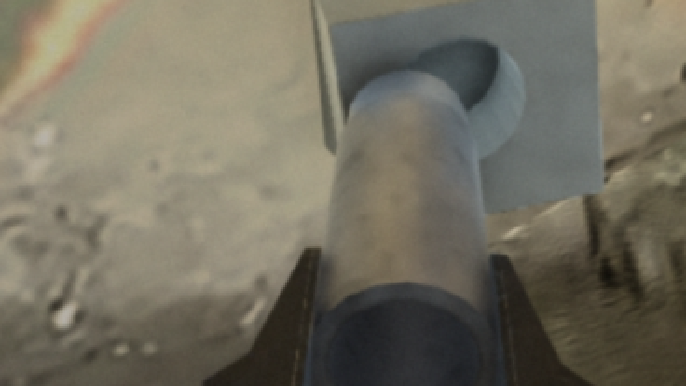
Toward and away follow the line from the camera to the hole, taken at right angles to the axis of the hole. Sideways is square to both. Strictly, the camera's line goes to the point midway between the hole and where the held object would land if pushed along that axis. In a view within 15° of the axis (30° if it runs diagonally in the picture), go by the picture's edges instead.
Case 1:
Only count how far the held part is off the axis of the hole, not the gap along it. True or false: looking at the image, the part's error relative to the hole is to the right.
False

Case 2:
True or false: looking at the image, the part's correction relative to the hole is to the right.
True

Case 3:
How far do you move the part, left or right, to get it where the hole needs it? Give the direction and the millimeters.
11 mm right

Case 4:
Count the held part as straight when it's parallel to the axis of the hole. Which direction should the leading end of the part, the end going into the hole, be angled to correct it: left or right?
left
